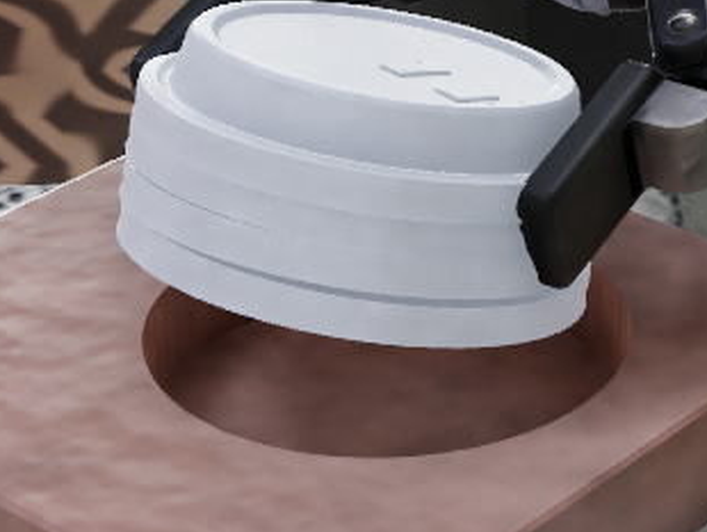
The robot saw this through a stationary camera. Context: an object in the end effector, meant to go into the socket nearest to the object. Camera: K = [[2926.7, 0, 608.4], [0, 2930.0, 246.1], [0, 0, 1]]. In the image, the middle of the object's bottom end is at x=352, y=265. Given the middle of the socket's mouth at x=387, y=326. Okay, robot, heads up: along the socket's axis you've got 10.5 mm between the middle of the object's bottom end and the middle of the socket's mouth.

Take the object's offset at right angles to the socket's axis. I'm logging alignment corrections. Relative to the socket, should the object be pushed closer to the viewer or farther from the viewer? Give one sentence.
It should be pushed closer to the viewer.
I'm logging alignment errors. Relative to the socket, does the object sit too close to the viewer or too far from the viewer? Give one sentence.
It sits too far from the viewer.
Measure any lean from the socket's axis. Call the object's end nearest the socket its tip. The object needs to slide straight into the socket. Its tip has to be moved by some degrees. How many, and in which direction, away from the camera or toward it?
12 degrees, away from the camera.
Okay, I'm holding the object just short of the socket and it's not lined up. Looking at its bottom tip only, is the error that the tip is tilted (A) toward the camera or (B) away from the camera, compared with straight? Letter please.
A
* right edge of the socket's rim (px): x=631, y=317
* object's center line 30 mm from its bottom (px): x=380, y=100
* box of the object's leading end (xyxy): [116, 192, 584, 348]
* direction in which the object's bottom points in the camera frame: [-0.18, 0.95, 0.27]
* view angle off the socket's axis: 60°
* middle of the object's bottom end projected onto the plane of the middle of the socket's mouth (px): x=354, y=317
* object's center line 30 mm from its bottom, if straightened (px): x=346, y=110
